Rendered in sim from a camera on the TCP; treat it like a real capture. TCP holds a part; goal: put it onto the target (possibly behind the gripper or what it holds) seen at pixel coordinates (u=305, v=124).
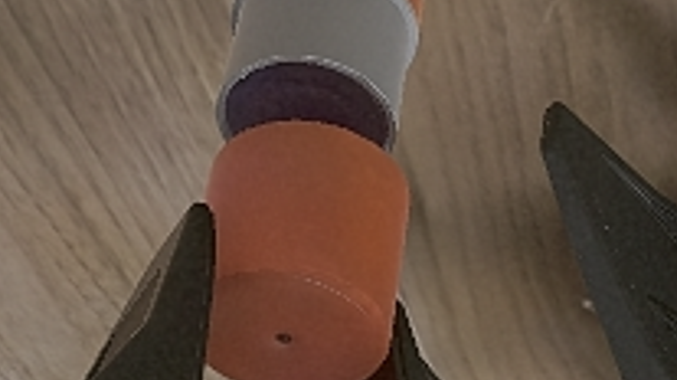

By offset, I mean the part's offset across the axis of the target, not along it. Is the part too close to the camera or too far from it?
Too far

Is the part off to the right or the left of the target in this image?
The right
